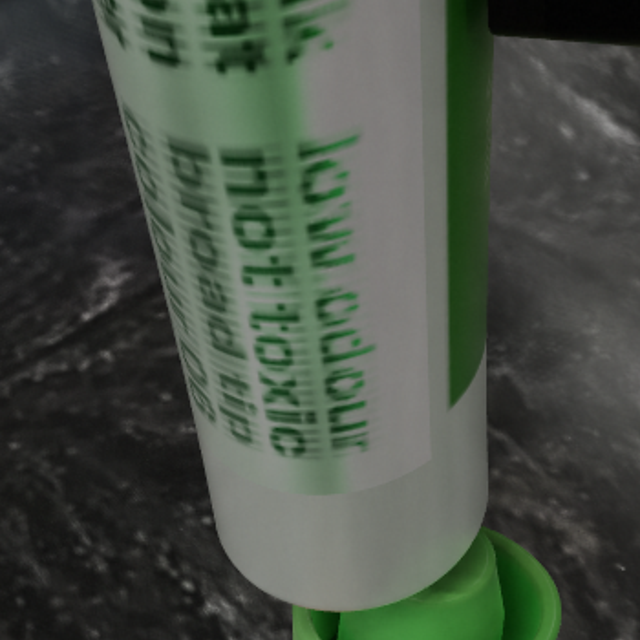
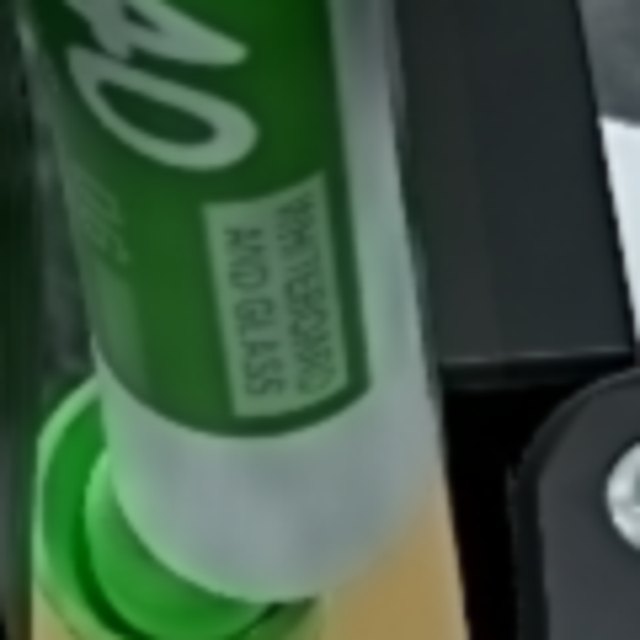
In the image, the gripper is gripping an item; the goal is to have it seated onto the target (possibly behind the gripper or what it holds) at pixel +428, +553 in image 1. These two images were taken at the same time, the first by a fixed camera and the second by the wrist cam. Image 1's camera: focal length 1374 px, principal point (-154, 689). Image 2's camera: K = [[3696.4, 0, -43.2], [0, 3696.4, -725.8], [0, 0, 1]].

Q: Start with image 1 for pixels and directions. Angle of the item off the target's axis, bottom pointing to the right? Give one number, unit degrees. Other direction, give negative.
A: +4.2
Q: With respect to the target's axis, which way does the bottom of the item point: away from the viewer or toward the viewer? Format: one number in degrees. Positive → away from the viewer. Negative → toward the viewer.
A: +12.4
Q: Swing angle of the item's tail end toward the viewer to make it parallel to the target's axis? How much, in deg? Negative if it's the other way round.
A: -12.4
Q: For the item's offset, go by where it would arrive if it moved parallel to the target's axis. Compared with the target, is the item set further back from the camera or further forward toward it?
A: Further back
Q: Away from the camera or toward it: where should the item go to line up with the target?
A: Toward it
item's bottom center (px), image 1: (347, 503)
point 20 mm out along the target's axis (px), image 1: (455, 331)
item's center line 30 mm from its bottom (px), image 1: (313, 206)
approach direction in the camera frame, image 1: [0.24, 0.60, 0.76]
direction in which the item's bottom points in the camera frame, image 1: [0.36, 0.42, 0.83]
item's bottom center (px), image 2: (272, 450)
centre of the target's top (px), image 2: (173, 483)
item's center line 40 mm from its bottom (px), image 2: (217, 58)
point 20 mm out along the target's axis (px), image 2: (146, 389)
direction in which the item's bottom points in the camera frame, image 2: [0.13, 0.70, 0.70]
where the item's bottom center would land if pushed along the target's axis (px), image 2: (274, 465)
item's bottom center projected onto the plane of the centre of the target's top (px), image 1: (345, 535)
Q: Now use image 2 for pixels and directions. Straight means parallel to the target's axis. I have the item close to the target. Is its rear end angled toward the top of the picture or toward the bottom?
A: Top
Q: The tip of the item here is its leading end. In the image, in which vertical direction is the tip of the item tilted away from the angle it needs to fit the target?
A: Down
